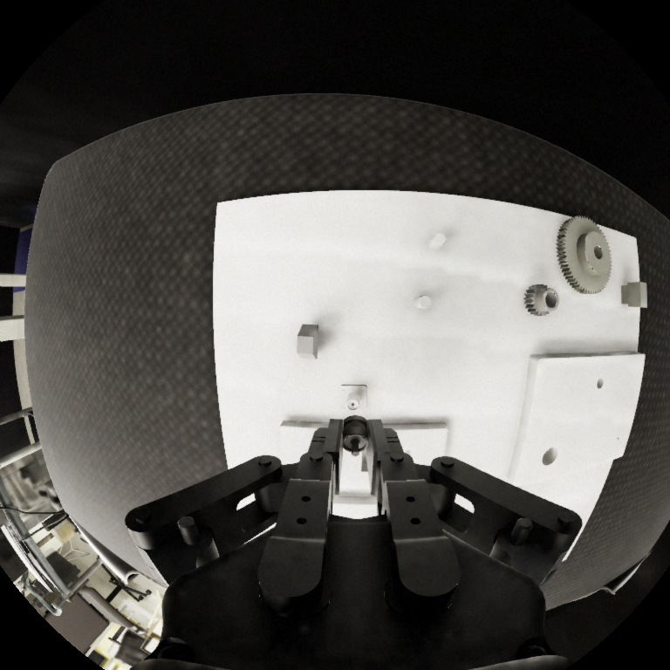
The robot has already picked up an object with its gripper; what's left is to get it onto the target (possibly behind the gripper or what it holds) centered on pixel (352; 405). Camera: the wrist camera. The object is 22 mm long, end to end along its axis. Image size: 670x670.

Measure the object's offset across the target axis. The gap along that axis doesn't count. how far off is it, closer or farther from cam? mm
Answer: farther, 2.6 mm

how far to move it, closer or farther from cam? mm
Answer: closer, 2.6 mm

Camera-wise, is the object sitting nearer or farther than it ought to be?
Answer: farther

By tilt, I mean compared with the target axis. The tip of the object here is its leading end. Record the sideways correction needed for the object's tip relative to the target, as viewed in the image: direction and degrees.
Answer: Right, 3°

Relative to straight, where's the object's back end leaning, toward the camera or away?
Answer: It's leaning away from the camera.

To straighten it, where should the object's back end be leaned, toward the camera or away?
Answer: It should be leaned toward the camera.

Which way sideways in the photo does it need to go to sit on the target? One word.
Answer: left

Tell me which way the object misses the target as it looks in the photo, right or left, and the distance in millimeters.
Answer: Right, 2.0 millimeters

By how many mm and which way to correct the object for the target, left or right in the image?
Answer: 2.0 mm left
